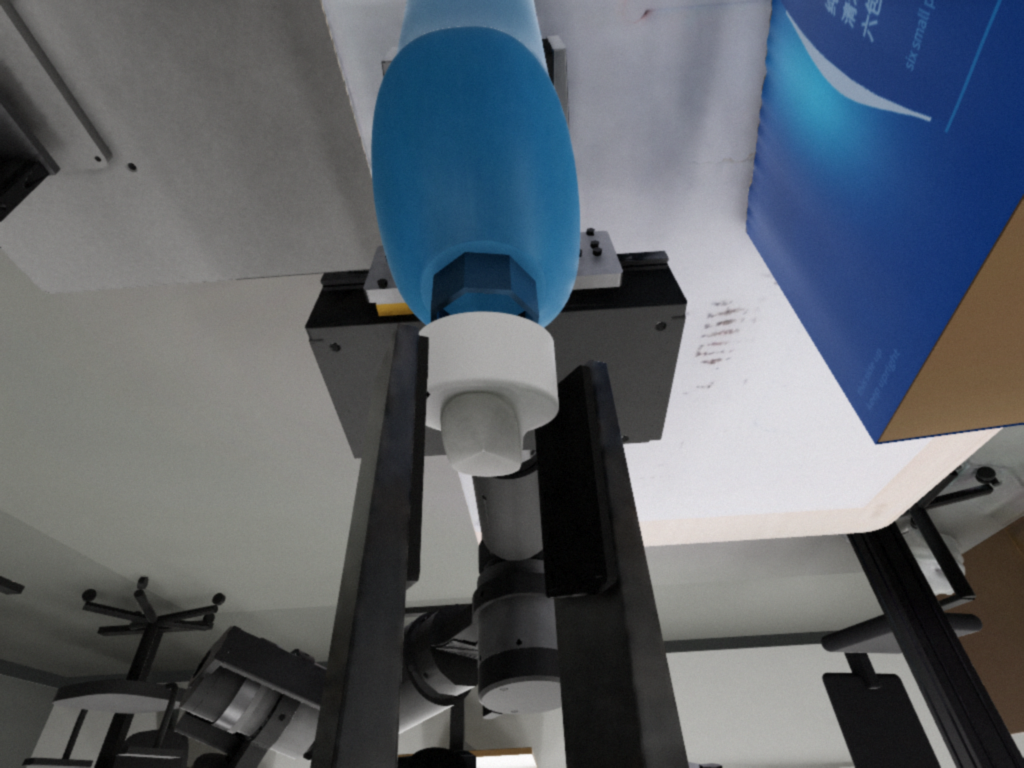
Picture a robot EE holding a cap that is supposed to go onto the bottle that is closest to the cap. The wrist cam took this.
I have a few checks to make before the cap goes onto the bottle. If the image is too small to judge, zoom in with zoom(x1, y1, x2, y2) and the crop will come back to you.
zoom(360, 230, 640, 510)
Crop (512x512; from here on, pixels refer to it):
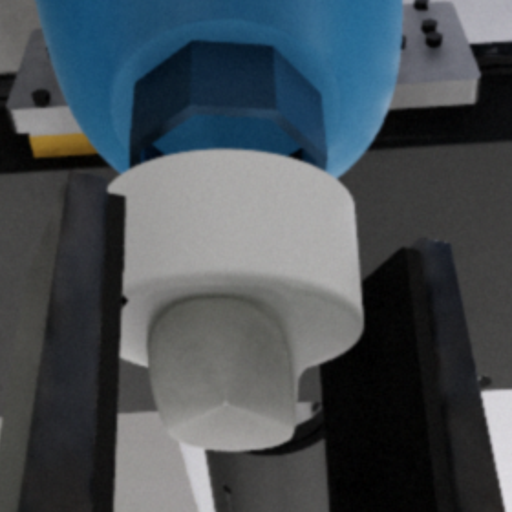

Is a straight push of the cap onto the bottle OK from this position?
No. Swing the cap's rear end 16.1° toward the camera, pivoting on its leading end. Then push it straight on.

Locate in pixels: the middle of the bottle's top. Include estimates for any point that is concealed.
(227, 181)

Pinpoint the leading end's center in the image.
(228, 215)

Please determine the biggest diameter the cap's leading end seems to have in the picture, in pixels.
253

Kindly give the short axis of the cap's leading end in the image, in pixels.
118

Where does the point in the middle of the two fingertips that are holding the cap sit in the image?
(234, 268)

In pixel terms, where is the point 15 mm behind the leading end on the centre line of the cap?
(227, 328)

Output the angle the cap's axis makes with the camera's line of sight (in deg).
62.5

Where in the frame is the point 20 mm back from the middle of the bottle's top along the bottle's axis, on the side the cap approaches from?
(228, 304)

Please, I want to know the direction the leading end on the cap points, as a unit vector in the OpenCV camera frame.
[-0.01, -0.92, 0.40]

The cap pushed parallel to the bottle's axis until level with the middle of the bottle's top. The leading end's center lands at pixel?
(227, 182)
